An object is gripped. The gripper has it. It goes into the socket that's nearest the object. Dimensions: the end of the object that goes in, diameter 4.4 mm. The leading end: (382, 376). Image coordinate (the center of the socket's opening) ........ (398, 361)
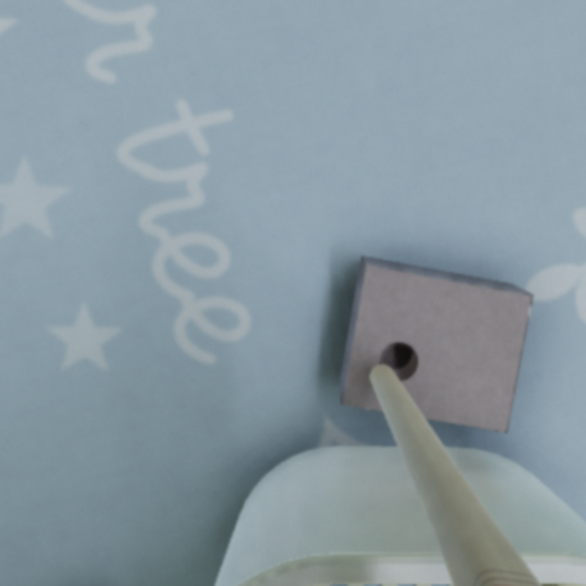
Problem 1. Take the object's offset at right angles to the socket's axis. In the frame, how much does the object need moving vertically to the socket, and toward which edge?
1.3 mm, toward the top edge
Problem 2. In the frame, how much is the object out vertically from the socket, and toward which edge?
1.3 mm, toward the bottom edge
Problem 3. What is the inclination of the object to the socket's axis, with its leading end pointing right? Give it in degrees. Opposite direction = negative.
-2
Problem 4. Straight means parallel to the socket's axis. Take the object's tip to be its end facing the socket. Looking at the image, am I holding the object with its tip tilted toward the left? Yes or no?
Yes
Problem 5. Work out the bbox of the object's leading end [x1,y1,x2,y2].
[369, 364, 394, 388]
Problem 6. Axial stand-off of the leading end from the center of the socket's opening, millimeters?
Hard to tell when looking along the axis: about 0 to 14 mm. A look from the side would settle it.
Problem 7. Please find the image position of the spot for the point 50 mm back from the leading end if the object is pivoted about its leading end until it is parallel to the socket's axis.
(395, 419)
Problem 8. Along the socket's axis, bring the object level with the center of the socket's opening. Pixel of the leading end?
(380, 369)
